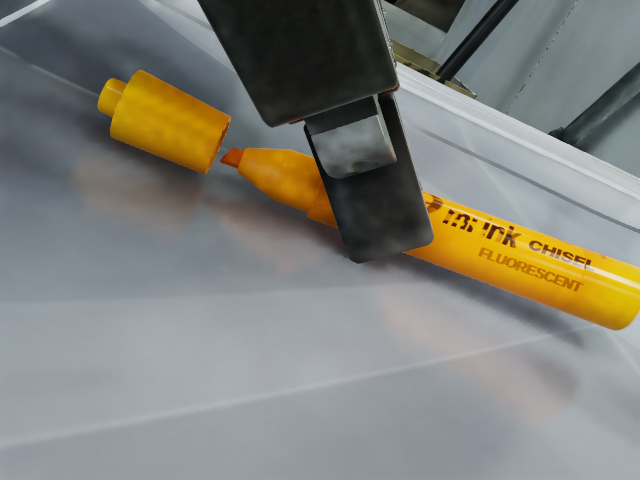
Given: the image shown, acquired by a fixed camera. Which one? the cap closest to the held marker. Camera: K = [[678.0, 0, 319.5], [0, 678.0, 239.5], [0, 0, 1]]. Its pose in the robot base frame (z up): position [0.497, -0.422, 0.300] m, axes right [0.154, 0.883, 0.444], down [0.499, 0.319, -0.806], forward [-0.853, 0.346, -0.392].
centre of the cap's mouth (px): [218, 146]
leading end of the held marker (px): [222, 155]
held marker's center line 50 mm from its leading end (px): [401, 219]
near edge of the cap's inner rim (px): [216, 145]
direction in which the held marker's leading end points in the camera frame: [-0.94, -0.33, -0.08]
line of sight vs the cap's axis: 86.0 degrees
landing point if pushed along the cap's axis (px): [217, 152]
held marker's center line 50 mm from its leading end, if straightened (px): [394, 233]

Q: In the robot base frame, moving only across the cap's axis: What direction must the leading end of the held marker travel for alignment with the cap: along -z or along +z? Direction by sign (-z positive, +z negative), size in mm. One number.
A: -3.4

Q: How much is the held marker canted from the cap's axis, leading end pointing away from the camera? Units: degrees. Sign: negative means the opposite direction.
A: +2.0

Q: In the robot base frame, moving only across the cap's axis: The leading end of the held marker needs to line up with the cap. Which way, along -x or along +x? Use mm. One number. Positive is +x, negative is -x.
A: +4.2

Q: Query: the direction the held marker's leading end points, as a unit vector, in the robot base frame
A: [-0.24, -0.96, -0.12]

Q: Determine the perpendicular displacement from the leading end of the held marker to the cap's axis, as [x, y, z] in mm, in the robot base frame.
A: [4.2, -1.1, 3.4]

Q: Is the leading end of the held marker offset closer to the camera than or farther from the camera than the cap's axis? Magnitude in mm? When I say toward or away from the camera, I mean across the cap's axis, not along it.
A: Can't tell exactly from this view: somewhere between 2.0 mm farther and 17.0 mm farther. A closer look or another angle would help.

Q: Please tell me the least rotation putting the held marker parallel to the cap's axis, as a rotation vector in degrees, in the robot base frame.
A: [-5, 1, 0]

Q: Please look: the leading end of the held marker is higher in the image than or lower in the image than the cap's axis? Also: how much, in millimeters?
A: lower, 1.7 mm

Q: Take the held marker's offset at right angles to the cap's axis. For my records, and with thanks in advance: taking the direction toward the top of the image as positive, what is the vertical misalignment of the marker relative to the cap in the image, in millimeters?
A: -1.7 mm
